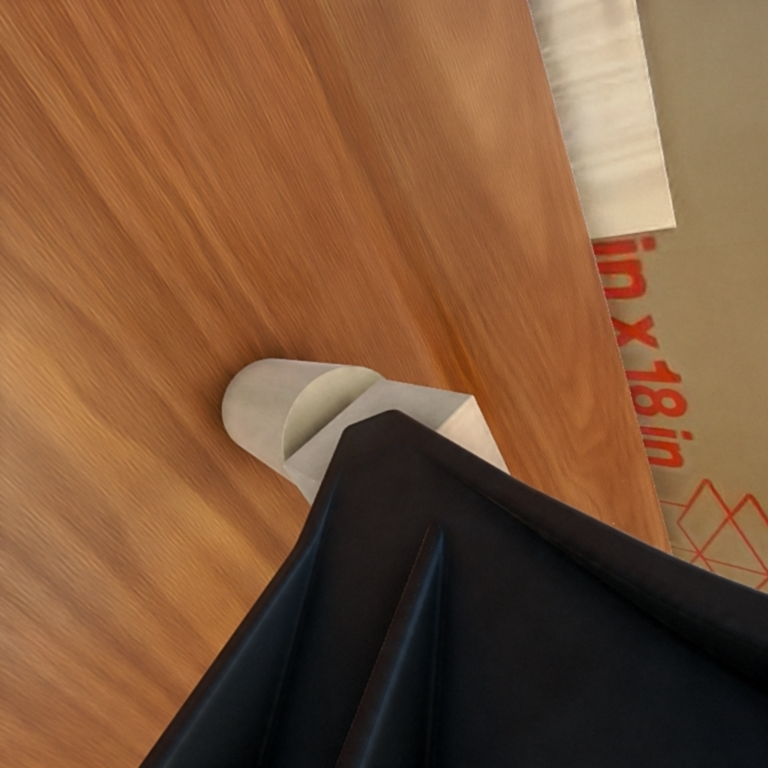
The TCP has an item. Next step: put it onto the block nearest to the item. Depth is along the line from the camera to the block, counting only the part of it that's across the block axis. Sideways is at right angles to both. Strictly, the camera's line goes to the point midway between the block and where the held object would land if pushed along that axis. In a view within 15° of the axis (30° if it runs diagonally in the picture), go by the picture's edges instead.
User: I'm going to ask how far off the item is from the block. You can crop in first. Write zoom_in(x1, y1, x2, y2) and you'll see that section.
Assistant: zoom_in(220, 310, 500, 590)
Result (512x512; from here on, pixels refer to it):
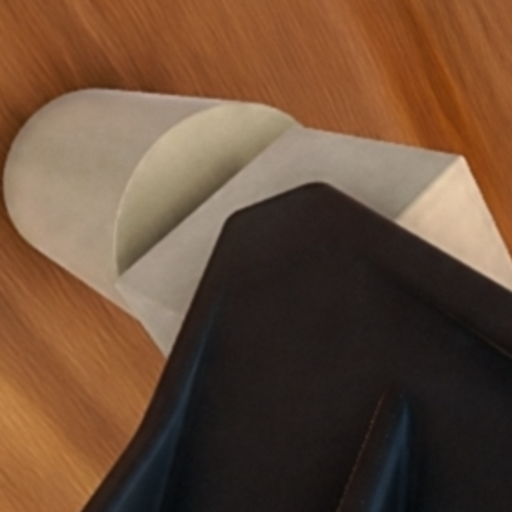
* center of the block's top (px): (233, 227)
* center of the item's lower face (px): (265, 293)
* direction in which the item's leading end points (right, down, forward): [-0.60, -0.13, 0.79]
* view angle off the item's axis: 38.4°
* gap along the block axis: 7.5 mm
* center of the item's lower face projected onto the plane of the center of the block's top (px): (233, 273)

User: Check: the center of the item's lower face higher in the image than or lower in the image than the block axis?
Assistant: lower

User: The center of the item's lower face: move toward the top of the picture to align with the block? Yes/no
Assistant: yes

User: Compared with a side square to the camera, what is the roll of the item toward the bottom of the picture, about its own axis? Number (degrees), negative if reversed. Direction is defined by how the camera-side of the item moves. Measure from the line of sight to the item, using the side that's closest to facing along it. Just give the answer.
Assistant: -28.1

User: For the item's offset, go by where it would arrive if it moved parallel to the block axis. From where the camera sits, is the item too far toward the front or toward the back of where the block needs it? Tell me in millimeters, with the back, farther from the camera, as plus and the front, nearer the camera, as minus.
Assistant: +3.6 mm

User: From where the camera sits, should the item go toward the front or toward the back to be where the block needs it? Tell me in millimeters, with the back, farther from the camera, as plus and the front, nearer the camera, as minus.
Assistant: -3.6 mm

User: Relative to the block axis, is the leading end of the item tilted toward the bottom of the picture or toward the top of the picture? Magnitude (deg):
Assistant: down, 4.7°
